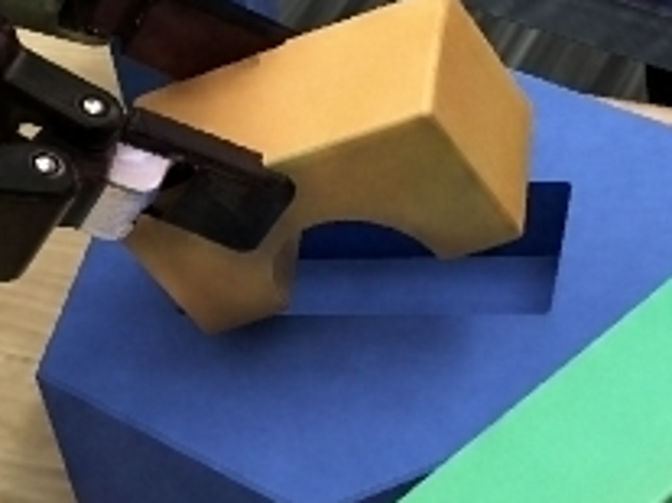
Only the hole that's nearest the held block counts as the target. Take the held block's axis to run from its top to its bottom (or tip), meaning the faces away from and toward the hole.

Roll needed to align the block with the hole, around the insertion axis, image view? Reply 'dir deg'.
cw 2
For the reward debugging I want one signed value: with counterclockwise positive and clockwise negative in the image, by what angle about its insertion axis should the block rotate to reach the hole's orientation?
-2°
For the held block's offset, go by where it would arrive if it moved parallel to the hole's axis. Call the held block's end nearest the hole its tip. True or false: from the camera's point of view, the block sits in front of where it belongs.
True
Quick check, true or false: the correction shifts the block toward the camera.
False
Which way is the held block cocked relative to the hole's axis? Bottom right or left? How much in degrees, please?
21° right
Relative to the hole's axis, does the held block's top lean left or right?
Left
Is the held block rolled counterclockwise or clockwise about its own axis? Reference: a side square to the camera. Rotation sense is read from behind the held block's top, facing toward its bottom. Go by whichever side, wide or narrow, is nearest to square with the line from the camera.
Clockwise
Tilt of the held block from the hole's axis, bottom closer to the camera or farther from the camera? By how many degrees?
1° farther
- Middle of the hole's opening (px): [377, 247]
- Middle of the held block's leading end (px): [371, 223]
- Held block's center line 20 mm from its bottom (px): [324, 163]
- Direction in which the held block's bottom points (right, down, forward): [0.46, 0.69, 0.56]
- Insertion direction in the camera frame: [0.12, 0.82, 0.56]
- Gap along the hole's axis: 14.5 mm
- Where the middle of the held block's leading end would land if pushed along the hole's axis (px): [382, 274]
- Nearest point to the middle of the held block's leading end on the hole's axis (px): [367, 196]
